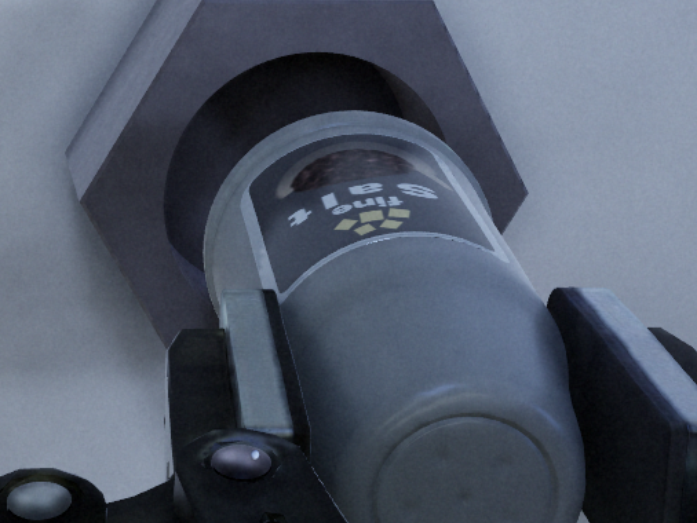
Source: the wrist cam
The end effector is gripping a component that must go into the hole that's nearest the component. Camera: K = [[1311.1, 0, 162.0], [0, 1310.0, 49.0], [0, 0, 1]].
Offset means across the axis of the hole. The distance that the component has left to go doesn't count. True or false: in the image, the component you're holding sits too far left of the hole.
False

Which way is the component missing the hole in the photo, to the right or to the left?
It's missing it to the right.

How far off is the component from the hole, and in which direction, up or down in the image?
4 mm down

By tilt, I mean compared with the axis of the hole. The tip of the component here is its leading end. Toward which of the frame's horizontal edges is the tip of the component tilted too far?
Toward the top edge

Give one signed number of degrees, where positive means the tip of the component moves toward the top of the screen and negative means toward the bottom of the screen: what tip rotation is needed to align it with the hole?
-3

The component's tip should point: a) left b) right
a

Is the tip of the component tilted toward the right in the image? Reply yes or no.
yes
